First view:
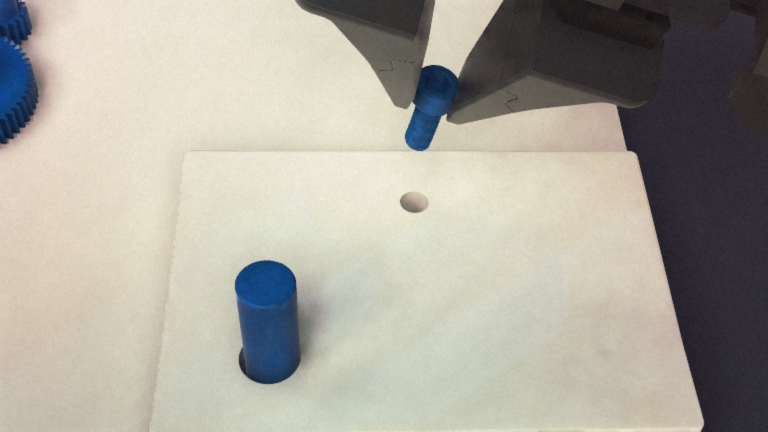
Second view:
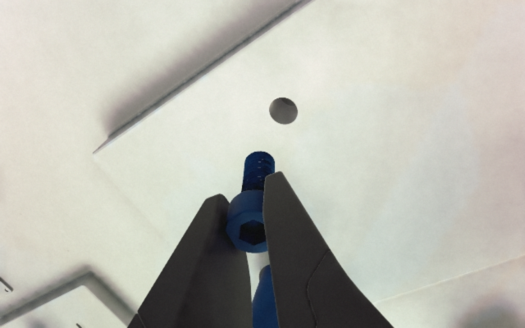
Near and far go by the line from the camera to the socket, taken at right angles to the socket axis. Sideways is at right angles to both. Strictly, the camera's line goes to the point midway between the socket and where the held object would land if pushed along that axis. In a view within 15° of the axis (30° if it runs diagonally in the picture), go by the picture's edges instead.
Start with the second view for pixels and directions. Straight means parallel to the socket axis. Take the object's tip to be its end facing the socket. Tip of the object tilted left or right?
Left
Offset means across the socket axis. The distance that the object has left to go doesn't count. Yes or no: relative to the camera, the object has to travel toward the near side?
Yes
